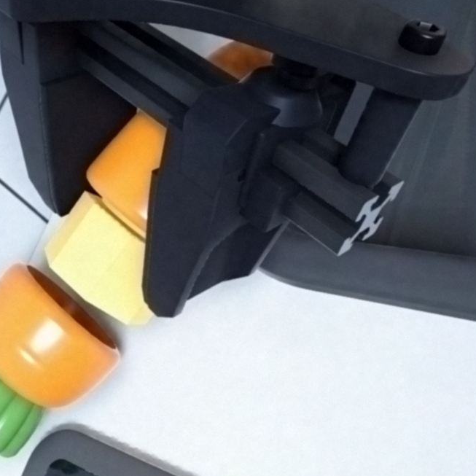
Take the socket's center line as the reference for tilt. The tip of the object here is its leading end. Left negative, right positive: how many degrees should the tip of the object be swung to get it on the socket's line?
-7°
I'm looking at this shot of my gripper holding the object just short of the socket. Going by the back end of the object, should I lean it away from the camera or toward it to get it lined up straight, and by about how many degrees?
Away from the camera, 10°
